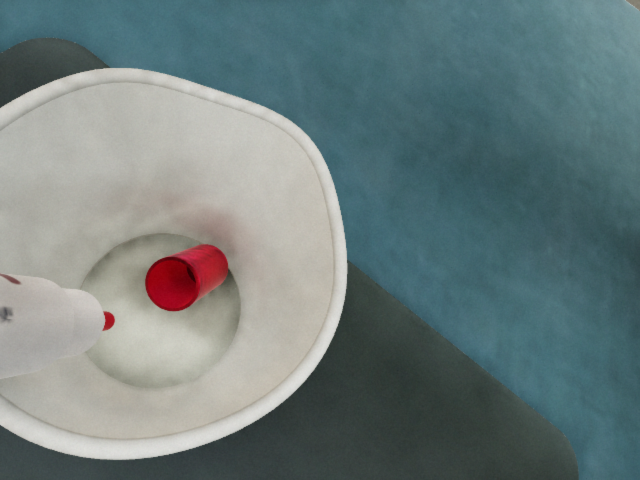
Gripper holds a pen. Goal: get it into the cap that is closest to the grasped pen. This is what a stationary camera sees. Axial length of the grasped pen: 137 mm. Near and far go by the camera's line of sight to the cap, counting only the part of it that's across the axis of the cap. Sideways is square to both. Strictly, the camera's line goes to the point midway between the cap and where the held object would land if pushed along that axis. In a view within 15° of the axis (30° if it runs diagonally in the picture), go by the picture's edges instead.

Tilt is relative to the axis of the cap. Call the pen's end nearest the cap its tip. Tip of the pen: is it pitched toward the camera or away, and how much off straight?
Away, 9°
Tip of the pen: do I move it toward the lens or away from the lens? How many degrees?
Toward the lens, 9°
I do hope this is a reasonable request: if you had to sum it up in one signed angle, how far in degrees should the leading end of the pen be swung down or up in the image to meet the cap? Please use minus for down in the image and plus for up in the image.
+13°
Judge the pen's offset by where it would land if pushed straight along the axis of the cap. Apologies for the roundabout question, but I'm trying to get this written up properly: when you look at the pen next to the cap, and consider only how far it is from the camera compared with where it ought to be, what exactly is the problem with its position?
It's too far from the camera
